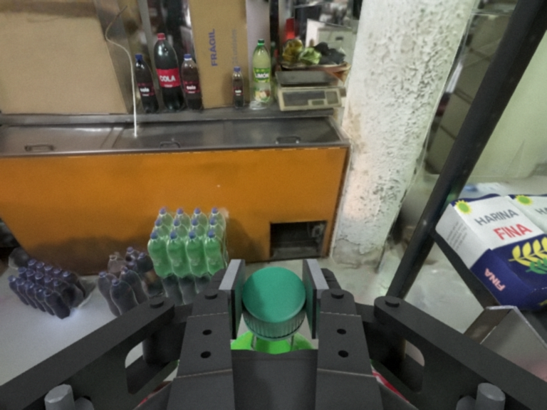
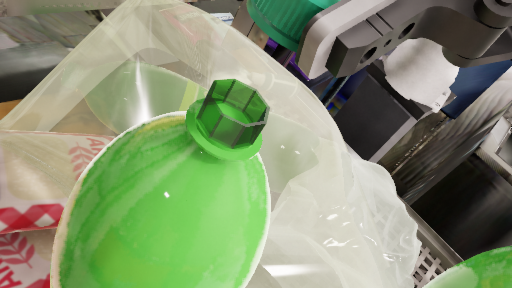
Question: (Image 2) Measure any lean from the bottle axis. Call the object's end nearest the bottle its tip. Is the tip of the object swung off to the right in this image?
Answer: No.
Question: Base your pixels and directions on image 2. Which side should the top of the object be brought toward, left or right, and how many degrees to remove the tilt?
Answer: Left, 2°
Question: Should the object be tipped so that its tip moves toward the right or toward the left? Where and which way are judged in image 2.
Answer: Its tip should move toward the right.
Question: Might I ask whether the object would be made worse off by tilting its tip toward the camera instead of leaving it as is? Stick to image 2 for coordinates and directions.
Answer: Yes
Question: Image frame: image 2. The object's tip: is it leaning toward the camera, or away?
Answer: toward
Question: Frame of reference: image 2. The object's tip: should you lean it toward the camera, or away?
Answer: away
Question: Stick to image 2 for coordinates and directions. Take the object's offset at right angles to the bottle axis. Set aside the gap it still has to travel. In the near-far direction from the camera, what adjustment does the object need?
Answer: Move it nearer the camera.
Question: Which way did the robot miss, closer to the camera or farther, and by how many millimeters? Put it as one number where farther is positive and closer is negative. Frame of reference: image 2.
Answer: +2.7 mm
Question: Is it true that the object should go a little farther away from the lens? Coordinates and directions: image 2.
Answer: No
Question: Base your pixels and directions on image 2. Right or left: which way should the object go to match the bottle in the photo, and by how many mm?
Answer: Left, 1.2 mm
